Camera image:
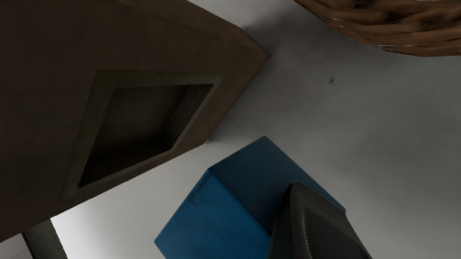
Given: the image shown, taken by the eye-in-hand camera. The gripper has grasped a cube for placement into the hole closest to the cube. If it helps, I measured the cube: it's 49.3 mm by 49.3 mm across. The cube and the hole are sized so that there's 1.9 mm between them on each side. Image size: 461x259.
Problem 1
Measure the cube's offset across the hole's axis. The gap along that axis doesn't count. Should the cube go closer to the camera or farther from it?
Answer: Closer
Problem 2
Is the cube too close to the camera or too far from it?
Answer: Too far
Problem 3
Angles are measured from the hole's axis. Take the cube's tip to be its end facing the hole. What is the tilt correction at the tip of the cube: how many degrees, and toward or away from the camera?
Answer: 4° toward the camera
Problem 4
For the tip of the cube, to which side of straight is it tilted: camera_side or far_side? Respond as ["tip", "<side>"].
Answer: ["tip", "far_side"]
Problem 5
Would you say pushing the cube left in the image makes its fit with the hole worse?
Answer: No
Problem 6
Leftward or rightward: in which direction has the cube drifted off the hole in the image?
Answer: Rightward
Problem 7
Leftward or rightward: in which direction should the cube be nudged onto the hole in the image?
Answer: Leftward
